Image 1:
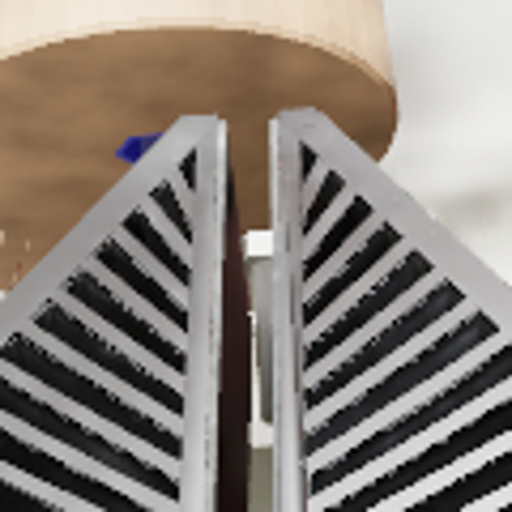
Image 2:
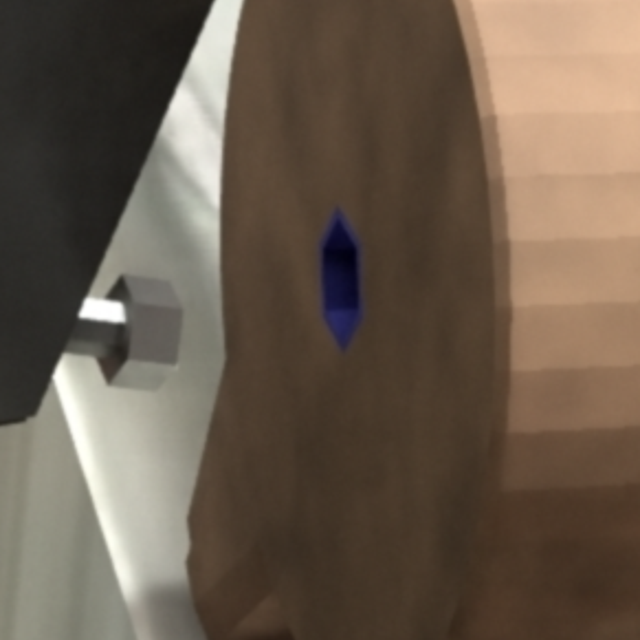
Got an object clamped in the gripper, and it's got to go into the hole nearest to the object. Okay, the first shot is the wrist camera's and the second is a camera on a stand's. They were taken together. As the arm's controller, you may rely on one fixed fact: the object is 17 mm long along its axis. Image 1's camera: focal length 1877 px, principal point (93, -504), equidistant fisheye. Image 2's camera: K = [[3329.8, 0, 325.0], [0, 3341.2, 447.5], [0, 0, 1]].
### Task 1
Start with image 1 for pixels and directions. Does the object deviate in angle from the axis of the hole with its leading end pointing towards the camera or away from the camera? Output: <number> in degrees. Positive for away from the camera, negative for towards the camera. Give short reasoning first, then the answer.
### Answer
If it were straight, the object would be seen about 66° from end-on
It's seen about 55° from end-on
Its back end leans 66 - 55 = 11° towards the camera, so its leading end points away from the camera
=> 11
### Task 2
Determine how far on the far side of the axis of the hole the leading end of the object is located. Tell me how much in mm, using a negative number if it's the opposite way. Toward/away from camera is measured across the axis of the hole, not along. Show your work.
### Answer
Image 1: leading end at (264, 246), hole at (154, 150)
Image 2: leading end at (162, 336), hole at (340, 279)
Let g be the gap along the axis, d the offset away from image 1's camera, and s the offset to the right in image 1
s ≈ 8.7 mm
In image 1 it looks 8.9 mm out along the axis: 0.89 g + 0.46 d - 0.01 s = 8.9
In image 2 it looks 2.3 mm across the axis (down is positive): 0.83 d + 0.56 s = 2.3
Solving: g = 11.7 mm, d = -3.1 mm
=> -3.1
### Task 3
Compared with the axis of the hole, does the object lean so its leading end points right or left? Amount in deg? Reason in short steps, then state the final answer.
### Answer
Leading end at (264, 246)
10 mm back along its center line: (272, 345)
If it were straight, that would be at (274, 355)
The difference has a component of 1.6 px left
At about 12.46 px/mm, that's 1.6 / 12.46 = 0.1 mm
Its back end leans asin(0.1 / 10) = 1° that way, so its leading end points right
=> 1° right
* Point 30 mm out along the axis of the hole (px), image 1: (174, 469)
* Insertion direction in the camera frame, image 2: [0.95, -0.05, 0.31]
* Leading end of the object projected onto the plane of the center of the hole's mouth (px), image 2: (401, 326)
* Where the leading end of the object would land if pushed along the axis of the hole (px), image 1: (252, 126)
